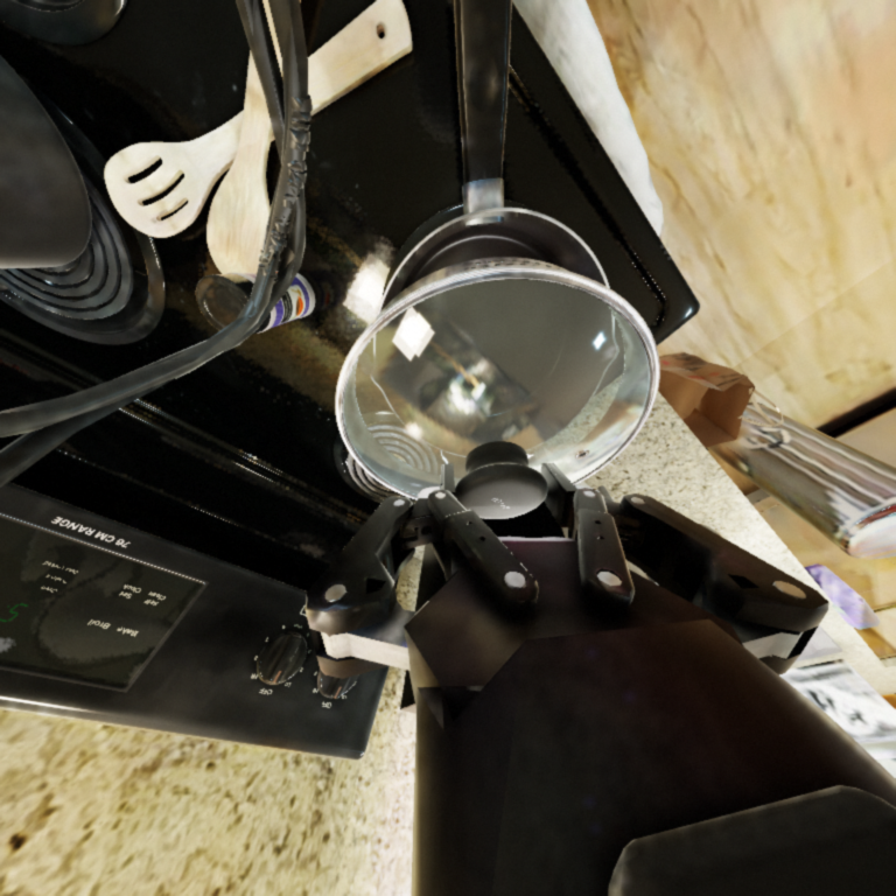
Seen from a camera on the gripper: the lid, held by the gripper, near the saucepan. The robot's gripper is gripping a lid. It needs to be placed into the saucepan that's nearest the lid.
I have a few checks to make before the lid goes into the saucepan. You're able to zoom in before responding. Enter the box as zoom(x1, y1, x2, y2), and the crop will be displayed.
zoom(190, 130, 730, 670)
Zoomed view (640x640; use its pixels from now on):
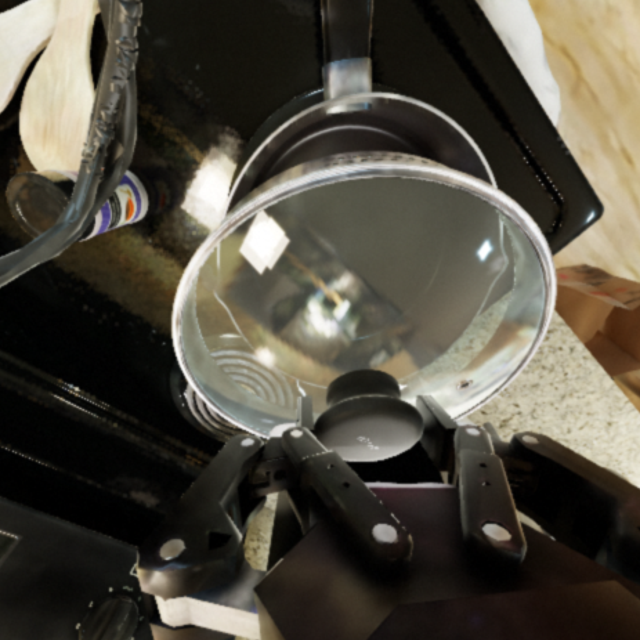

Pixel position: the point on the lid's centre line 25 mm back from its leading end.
(353, 356)

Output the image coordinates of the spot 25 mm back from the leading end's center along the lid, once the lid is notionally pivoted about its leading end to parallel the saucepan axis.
(352, 348)

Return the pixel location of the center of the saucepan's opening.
(355, 277)

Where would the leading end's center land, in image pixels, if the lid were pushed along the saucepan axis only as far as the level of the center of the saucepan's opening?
(344, 303)

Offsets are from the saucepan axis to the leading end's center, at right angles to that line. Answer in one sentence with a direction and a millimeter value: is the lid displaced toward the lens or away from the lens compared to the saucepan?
It is displaced 17.0 mm away from the lens.

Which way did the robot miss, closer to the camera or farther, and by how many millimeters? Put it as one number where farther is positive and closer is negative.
+17.0 mm

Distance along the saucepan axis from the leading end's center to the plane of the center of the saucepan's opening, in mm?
Hard to tell from this far: roughly 28 to 54 mm. A closer look would settle it.

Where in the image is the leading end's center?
(349, 329)

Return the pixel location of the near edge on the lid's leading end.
(299, 164)

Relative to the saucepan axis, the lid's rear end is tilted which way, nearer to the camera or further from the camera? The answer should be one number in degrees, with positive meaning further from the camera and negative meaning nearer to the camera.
14

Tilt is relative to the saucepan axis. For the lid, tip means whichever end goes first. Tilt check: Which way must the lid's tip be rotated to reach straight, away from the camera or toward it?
The tip must be rotated 14° away from the camera.
